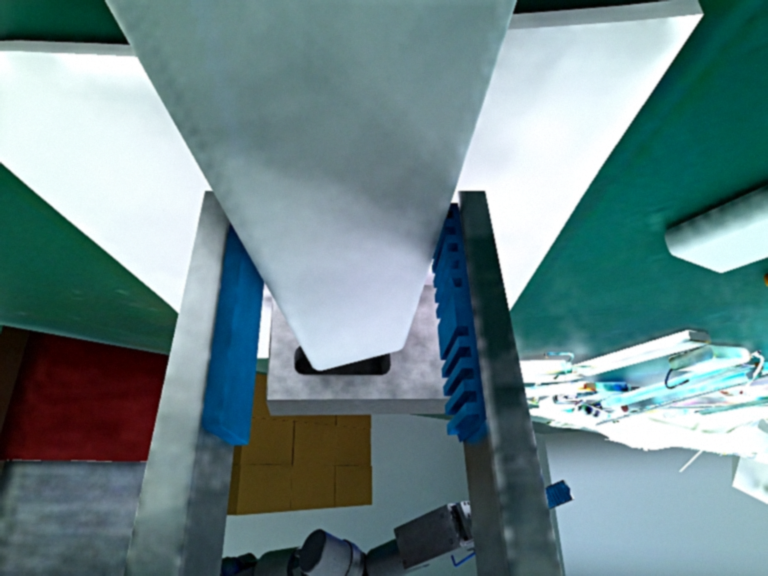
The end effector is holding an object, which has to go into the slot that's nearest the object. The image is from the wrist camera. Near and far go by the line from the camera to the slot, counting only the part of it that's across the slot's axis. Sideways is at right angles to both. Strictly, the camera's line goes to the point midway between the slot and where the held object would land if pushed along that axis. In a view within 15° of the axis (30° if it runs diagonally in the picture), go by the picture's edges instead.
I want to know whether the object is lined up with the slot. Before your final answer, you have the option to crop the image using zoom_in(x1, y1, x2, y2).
zoom_in(210, 150, 560, 500)
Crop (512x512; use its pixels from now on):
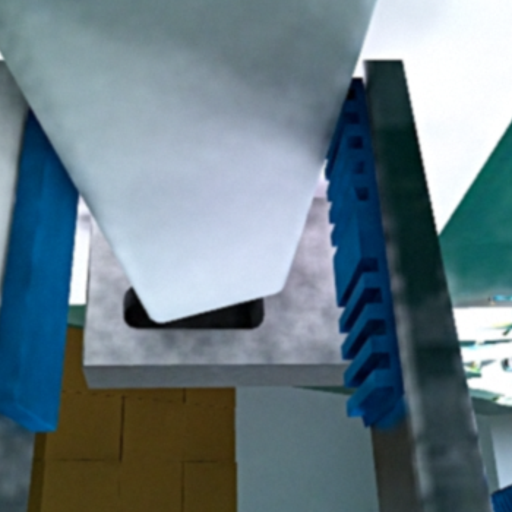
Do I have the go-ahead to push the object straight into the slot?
No. Swing the object's rear end 7° to the right and 5° away from the viewer, pivoting on its leading end. Turn it 13° clockwise, as seen from its rear end. Shift the object 3.3 mm to the left and 5.2 mm toward the viewer. Then slide it straight in.
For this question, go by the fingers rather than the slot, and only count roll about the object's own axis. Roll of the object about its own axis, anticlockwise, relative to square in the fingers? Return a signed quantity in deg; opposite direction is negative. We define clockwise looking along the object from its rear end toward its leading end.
13
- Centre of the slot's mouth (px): (194,307)
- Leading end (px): (215,288)
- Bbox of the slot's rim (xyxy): [122, 284, 264, 329]
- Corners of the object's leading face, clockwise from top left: (141,285), (277,251), (288,290), (150,326)
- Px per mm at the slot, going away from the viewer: 3.3
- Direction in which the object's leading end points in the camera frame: [-0.04, 0.35, 0.93]
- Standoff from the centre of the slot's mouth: 8.8 mm
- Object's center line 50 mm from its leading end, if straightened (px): (243,227)
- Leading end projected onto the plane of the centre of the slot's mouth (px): (211,295)
